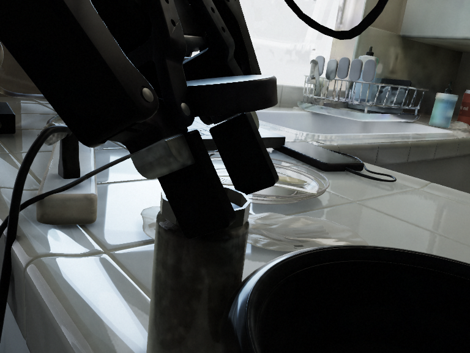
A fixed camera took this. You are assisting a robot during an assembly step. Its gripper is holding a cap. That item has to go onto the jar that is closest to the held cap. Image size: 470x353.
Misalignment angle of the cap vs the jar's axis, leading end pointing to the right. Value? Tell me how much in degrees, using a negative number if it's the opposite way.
+12
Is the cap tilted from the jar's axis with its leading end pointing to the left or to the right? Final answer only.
Right
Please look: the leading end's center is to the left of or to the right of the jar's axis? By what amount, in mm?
Right, 3.0 mm
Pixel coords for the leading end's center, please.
(222, 107)
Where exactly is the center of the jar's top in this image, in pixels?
(206, 196)
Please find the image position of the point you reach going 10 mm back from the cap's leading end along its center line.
(220, 82)
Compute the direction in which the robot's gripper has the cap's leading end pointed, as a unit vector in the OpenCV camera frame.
[0.09, 0.95, 0.28]
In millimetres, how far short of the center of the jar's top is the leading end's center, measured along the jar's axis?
38.2 mm
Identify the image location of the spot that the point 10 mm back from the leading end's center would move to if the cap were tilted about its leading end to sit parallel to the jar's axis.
(225, 82)
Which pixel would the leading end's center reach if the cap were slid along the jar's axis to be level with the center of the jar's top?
(213, 196)
